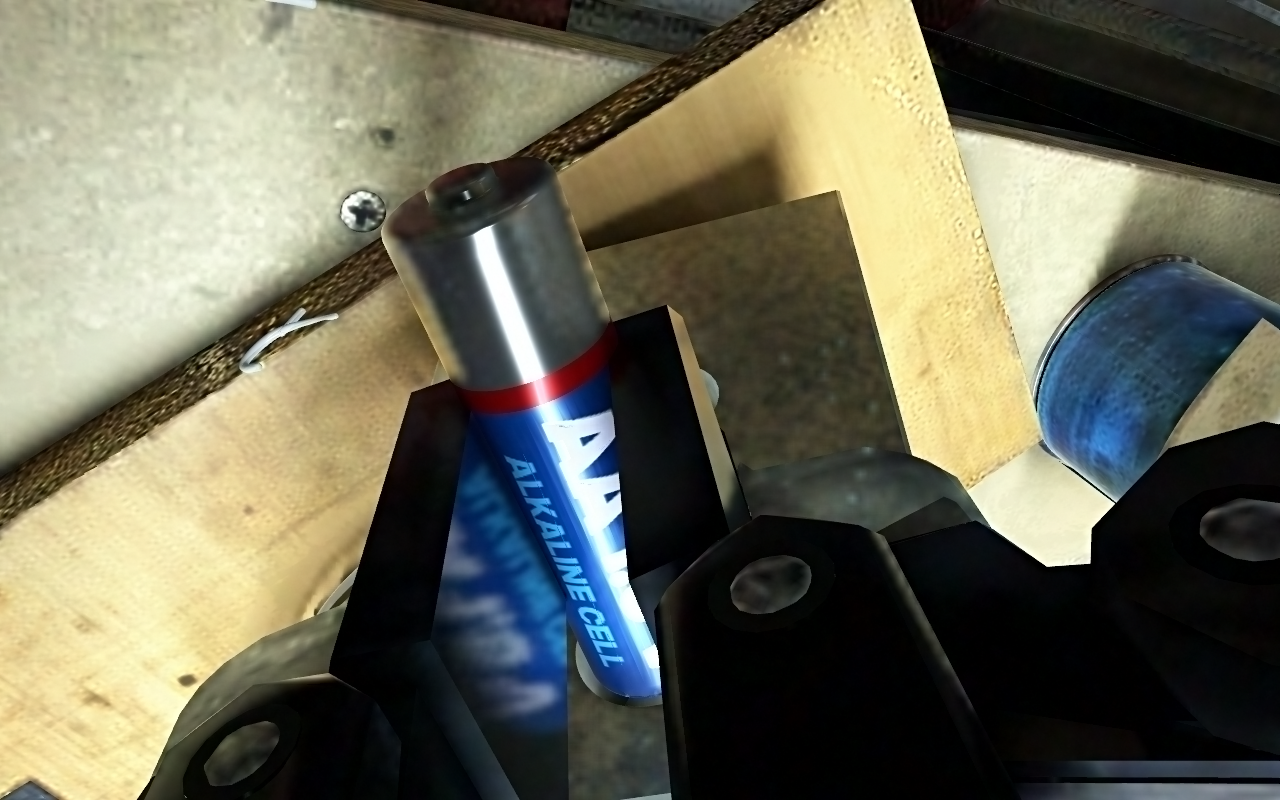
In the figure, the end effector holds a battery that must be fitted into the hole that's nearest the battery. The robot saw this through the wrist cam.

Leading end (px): [659, 645]
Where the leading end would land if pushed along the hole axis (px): [681, 694]
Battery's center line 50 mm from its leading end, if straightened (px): [464, 208]
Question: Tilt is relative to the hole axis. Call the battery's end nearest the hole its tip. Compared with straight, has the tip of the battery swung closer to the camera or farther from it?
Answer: closer
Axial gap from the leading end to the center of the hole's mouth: 8.3 mm
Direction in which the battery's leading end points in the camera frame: [0.31, 0.81, 0.50]
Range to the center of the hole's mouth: 11.6 cm
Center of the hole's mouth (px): [652, 635]
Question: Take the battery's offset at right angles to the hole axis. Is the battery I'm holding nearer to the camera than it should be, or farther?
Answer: It's nearer than it should be.
